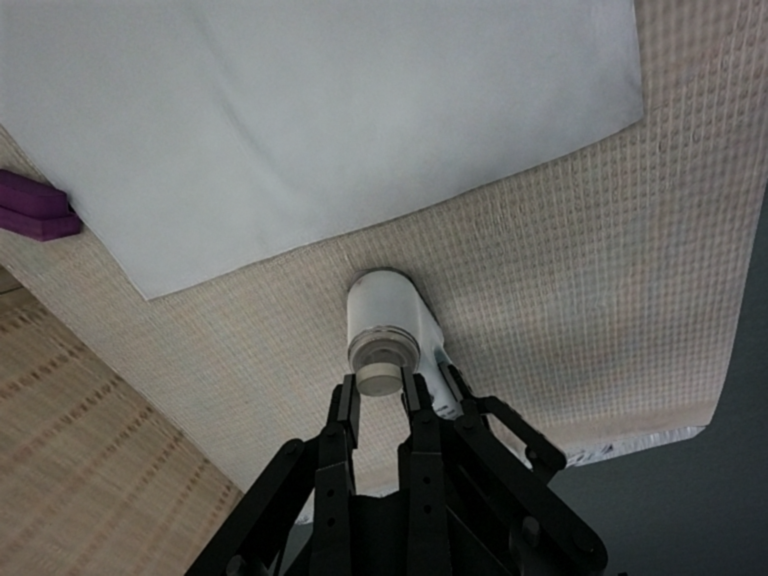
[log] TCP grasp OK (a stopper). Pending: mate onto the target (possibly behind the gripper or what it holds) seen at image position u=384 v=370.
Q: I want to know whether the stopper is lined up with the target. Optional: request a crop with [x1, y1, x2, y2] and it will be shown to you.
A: [330, 300, 440, 410]
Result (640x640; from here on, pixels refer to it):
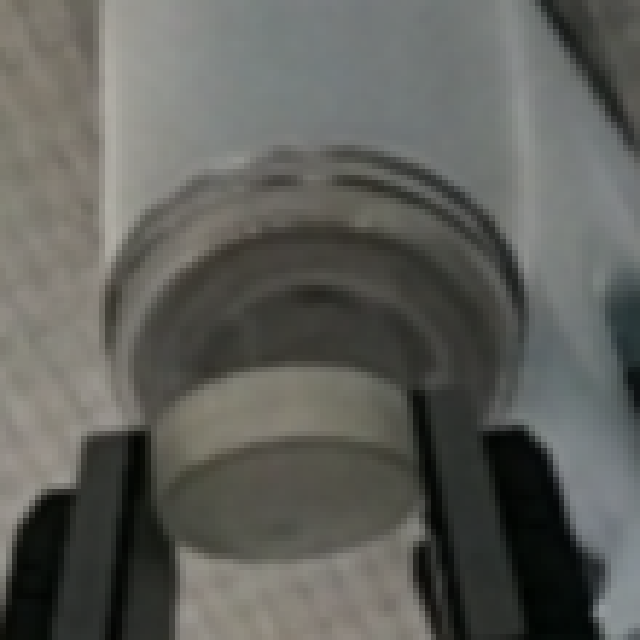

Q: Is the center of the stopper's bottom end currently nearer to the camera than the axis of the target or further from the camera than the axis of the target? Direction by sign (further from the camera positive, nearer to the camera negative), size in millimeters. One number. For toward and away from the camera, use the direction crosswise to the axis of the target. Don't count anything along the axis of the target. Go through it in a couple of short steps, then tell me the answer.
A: Leading end at [285, 435], target at [315, 412]
Gap along the axis ≈ 12.6 mm
Pushed straight on, it lands at [286, 359]
Its miss has a component of 52.7 px nearer to the camera
Scale that way ≈ 6.38 px/mm
Offset = 52.7 / 6.38 = 8.3 mm
=> -8.3

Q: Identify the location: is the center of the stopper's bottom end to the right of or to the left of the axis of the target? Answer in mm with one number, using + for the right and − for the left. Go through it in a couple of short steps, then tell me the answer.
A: Leading end at [285, 435], target at [315, 412]
Gap along the axis ≈ 12.6 mm
Pushed straight on, it lands at [286, 359]
Its miss has a component of 28.9 px to the left
Scale that way ≈ 8.19 px/mm
Offset = 28.9 / 8.19 = 3.5 mm
=> -3.5

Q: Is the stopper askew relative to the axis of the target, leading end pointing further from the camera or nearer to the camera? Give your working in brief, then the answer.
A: Leading end at [285, 435]
10 mm back along its center line: [293, 520]
If it were straight, that would be at [283, 502]
The difference has a component of 22.3 px further from the camera
At about 6.89 px/mm, that's 22.3 / 6.89 = 3.2 mm
Its rear end leans asin(3.2 / 10) = 19° that way, so its leading end points nearer to the camera
=> nearer

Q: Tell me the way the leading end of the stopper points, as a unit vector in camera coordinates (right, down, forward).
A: [-0.10, -0.69, 0.72]
